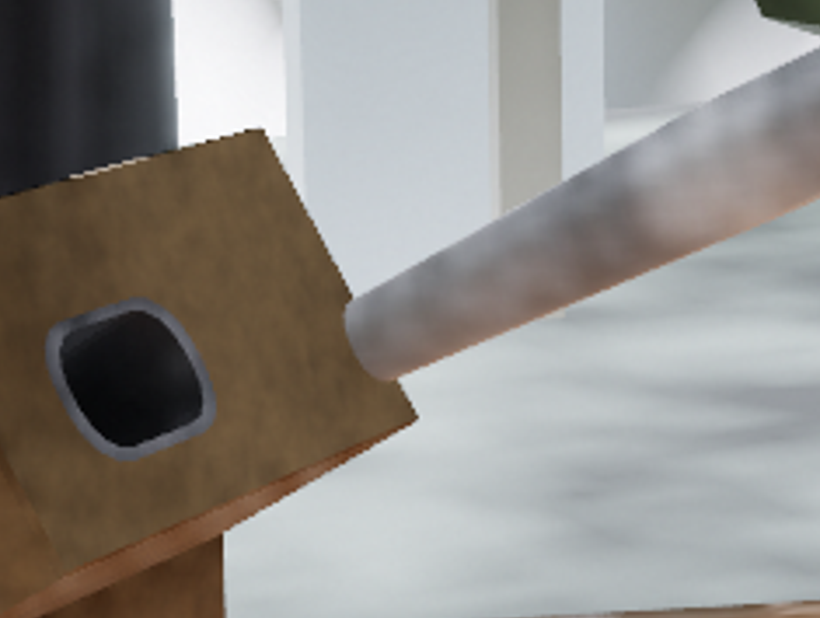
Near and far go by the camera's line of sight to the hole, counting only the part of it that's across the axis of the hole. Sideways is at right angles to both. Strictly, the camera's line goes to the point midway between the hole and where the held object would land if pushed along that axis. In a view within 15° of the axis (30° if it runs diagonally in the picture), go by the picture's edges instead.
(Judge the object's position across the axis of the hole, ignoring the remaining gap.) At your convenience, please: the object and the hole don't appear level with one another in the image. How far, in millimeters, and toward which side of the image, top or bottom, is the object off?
Toward the bottom, 6.4 mm
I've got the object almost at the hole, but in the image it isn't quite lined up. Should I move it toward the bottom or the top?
top
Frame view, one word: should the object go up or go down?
up
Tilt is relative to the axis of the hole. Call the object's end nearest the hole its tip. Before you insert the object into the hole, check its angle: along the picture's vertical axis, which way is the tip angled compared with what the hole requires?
Up
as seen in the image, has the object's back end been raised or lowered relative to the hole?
it's been lowered.
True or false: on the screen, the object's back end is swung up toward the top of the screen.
False
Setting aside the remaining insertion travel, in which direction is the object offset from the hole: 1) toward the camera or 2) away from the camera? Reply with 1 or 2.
2
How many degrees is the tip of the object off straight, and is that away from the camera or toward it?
5°, away from the camera
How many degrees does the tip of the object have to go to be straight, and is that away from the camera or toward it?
5°, toward the camera
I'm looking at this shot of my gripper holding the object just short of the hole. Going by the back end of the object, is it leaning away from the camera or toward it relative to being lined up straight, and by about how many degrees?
Toward the camera, 5°
